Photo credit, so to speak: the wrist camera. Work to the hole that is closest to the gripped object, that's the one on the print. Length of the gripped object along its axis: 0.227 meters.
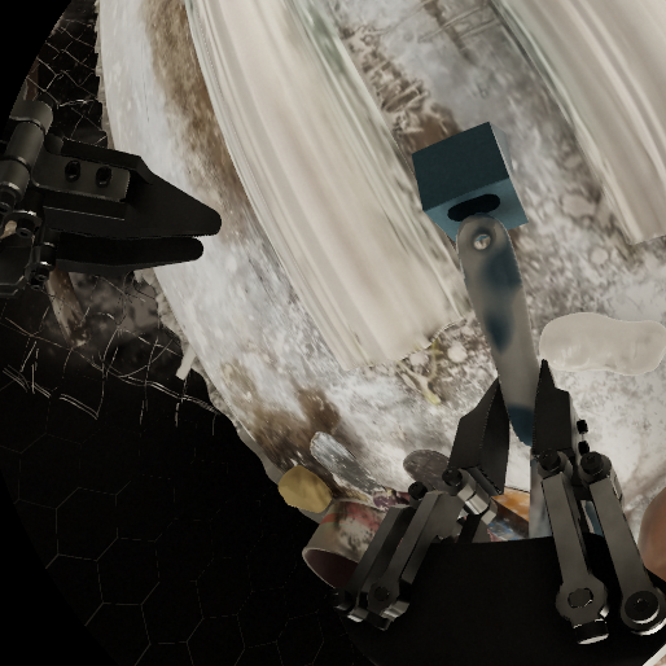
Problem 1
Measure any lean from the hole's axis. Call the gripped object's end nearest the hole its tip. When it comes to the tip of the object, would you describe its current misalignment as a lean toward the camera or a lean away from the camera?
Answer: Toward
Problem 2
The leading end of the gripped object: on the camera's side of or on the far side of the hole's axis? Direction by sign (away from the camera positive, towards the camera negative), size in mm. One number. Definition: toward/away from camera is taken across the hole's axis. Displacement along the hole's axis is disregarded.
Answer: 2
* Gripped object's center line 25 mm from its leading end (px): (489, 263)
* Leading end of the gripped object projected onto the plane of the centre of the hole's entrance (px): (473, 210)
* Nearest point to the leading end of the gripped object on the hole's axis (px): (475, 213)
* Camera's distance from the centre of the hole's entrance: 17.2 cm
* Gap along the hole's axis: 3 mm
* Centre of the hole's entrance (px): (473, 208)
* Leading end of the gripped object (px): (474, 215)
